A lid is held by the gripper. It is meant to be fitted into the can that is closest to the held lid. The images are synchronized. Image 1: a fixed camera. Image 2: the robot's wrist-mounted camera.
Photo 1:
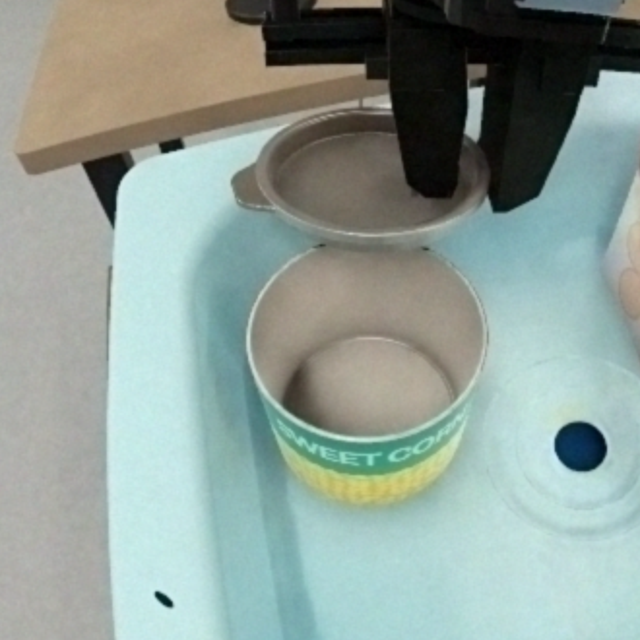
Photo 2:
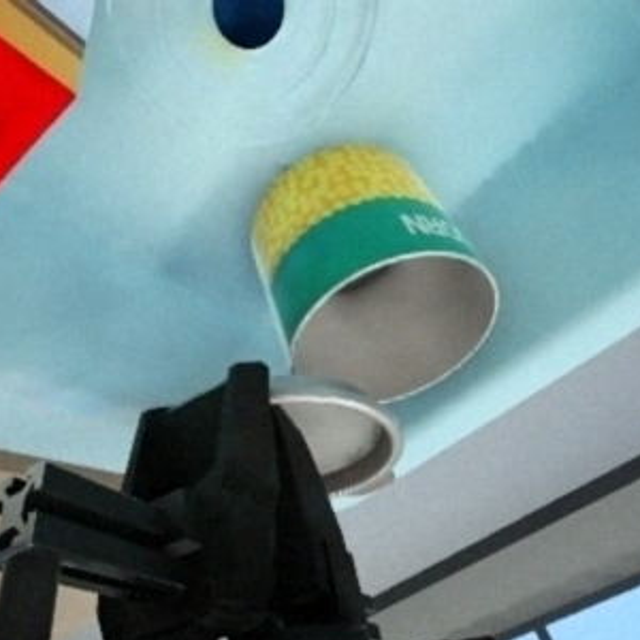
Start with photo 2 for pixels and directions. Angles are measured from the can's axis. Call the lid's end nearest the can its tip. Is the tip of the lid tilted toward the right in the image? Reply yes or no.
yes
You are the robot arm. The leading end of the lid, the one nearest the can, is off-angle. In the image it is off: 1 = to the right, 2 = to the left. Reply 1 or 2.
1
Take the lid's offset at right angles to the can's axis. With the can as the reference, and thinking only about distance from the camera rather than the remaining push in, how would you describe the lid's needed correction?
Closer to the camera
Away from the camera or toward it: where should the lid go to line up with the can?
Toward it
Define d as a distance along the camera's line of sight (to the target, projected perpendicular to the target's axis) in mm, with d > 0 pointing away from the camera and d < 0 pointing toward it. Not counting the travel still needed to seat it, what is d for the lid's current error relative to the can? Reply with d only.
8
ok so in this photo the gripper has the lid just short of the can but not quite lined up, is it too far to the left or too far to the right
too far to the left
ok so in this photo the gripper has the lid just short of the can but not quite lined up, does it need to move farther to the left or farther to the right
farther to the right
